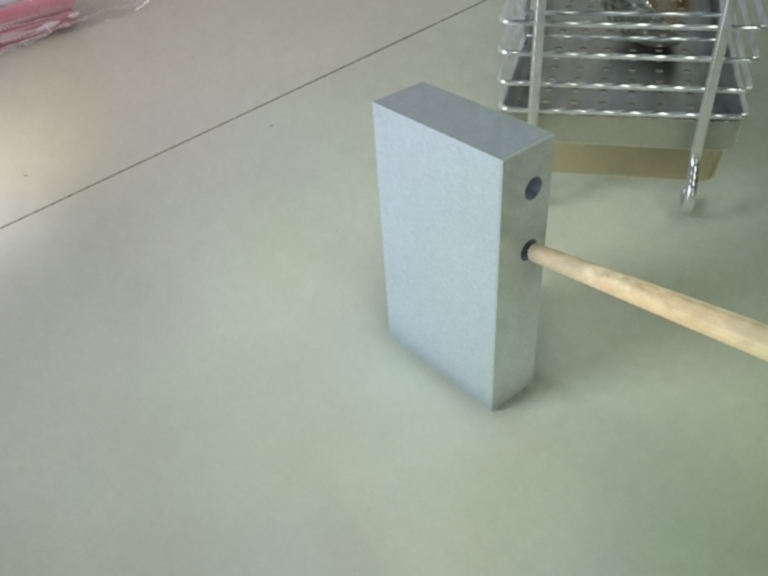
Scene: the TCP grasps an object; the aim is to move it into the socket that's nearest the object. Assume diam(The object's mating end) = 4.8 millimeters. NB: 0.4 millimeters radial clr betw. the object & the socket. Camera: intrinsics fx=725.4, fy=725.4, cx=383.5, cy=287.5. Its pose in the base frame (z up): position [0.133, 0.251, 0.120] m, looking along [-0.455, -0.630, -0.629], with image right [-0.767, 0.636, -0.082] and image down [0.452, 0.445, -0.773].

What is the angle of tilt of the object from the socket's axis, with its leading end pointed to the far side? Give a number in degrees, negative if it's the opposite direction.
9
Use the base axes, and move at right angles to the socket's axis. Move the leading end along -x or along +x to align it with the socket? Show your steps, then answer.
Move toward the bottom of the picture ≈ 0.2 mm, along [0.69, 0.00, -0.72]
Move to the far side ≈ 2.2 mm, along [-0.72, 0.00, -0.69]
x: 0.2 × 0.69 + 2.2 × -0.72 = -1.4 mm
Answer: -x
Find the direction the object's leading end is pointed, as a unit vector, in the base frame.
[-0.04, -0.98, -0.18]
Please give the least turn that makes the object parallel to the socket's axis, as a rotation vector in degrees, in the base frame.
[-10, 0, 3]
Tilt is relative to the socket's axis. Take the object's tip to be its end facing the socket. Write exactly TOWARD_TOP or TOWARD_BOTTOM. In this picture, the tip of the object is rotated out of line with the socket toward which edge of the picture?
TOWARD_BOTTOM
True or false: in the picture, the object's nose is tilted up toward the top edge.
False
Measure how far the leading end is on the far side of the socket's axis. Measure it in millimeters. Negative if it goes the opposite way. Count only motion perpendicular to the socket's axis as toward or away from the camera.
-2.2
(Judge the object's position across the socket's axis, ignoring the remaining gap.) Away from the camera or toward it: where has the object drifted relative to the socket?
Toward it
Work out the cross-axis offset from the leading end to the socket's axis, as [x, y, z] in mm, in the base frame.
[-1.4, 0.0, -1.6]
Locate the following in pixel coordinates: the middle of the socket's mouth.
(528, 250)
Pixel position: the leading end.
(533, 251)
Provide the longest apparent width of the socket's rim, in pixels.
24 px
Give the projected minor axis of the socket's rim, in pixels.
13 px
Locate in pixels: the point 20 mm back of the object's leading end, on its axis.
(604, 279)
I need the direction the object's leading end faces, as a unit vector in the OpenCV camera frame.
[-0.58, -0.32, 0.75]
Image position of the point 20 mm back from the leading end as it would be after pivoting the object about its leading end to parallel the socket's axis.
(606, 290)
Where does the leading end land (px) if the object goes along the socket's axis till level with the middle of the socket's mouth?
(524, 247)
